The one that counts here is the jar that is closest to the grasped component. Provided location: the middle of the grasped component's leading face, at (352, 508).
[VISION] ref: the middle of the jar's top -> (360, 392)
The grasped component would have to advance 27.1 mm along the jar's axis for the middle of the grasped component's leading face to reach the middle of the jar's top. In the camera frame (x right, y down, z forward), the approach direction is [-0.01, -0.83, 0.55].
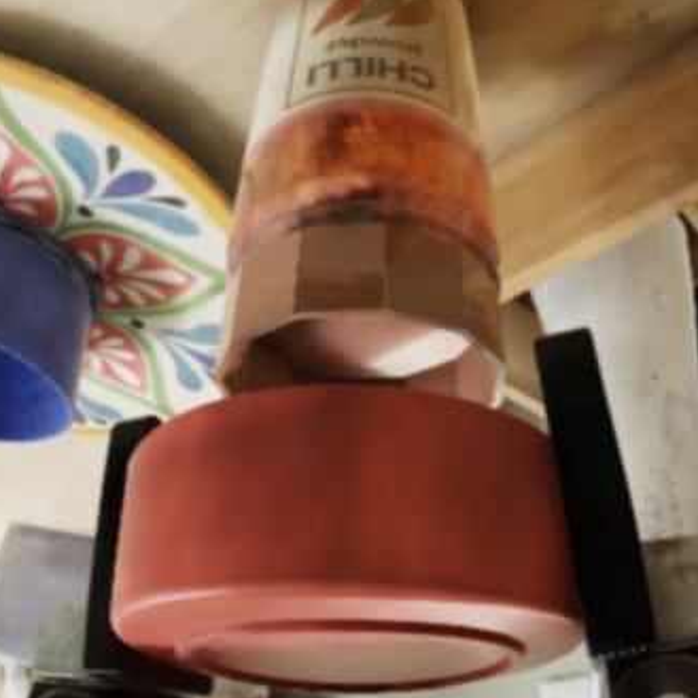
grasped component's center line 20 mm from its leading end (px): (350, 663)
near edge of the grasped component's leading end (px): (353, 382)
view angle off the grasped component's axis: 66°
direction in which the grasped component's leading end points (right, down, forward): [-0.02, -0.78, 0.63]
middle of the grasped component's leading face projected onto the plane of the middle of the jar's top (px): (356, 328)
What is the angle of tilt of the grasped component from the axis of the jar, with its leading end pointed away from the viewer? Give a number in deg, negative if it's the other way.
5
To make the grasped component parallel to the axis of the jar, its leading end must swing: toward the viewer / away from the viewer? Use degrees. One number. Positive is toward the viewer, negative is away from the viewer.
5
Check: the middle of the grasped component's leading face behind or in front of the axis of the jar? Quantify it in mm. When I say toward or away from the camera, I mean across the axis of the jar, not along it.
in front, 19.7 mm
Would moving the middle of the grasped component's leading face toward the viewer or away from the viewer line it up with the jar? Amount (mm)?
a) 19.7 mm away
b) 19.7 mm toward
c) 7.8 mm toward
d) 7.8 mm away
a
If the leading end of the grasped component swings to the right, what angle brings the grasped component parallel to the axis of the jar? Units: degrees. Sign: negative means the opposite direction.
0
